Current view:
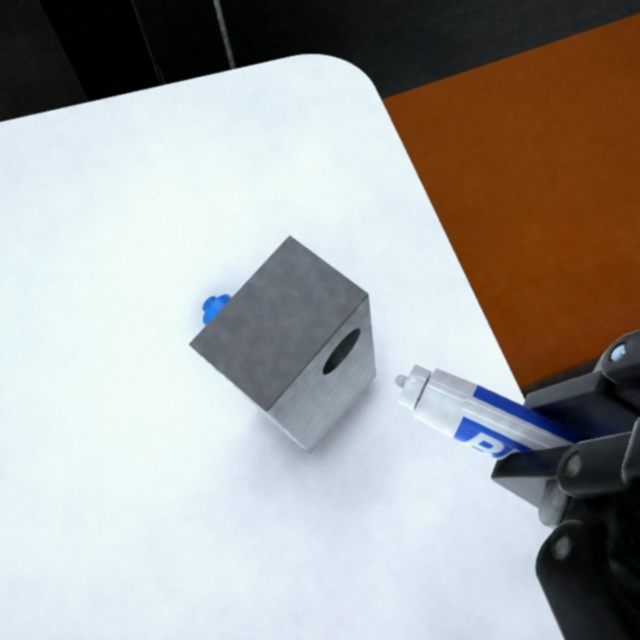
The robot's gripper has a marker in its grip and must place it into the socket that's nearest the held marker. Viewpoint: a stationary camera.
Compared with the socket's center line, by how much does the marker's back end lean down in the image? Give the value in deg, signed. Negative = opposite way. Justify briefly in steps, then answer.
Leading end at x=395, y=378
30 mm back along its center line: x=491, y=423
If it were straight, that would be at x=479, y=443
The difference has a component of 23.5 px up in the image
At about 3.53 px/mm, that's 23.5 / 3.53 = 6.7 mm
Its back end leans asin(6.7 / 30) = 13° that way, so its leading end points down in the image
=> -13

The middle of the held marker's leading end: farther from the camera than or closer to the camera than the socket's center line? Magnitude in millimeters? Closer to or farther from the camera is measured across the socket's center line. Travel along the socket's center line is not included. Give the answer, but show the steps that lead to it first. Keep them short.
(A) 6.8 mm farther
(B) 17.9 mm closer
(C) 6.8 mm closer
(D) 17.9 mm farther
Leading end at x=395, y=378, socket at x=341, y=351
Gap along the axis ≈ 19.6 mm
Pushed straight in, it lands at x=345, y=338
Its miss has a component of 5.2 px closer to the camera
Scale that way ≈ 0.77 px/mm
Offset = 5.2 / 0.77 = 6.8 mm
=> C

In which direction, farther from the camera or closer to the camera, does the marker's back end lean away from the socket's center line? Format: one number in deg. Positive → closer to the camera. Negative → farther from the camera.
-2
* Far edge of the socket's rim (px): x=347, y=355
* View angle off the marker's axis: 84 degrees
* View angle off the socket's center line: 76 degrees
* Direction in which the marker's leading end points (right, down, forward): [-0.88, -0.41, 0.26]
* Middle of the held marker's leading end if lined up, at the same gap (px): x=390, y=390
